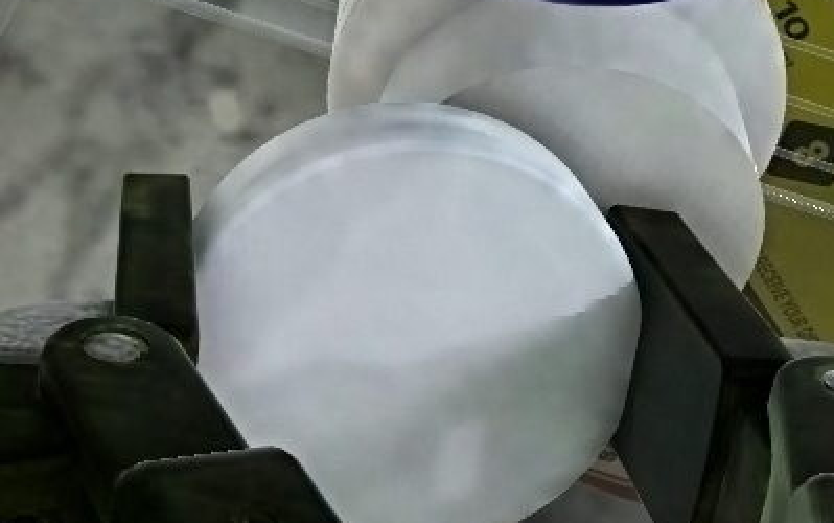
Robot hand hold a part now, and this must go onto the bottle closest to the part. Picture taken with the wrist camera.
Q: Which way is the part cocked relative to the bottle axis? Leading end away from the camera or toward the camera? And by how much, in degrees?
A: away, 10°

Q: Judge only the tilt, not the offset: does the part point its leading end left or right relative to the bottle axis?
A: left

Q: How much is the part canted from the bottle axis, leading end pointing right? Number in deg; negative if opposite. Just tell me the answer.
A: -11

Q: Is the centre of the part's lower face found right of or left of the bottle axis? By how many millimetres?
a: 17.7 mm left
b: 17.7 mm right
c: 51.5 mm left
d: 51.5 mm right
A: a

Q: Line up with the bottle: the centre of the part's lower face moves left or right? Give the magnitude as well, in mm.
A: right, 17.7 mm

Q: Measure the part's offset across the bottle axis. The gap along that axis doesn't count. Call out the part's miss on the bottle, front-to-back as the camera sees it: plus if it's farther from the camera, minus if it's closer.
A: +3.6 mm

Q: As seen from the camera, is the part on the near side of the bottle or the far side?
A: far

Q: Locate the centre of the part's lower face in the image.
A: (390, 307)

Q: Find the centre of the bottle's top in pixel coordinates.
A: (560, 231)

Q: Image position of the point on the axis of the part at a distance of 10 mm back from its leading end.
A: (405, 355)

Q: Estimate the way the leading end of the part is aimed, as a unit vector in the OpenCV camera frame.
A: [0.00, -0.39, 0.92]

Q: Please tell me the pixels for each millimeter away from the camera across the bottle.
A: 7.6

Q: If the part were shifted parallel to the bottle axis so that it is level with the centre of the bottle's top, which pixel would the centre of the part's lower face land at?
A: (393, 259)
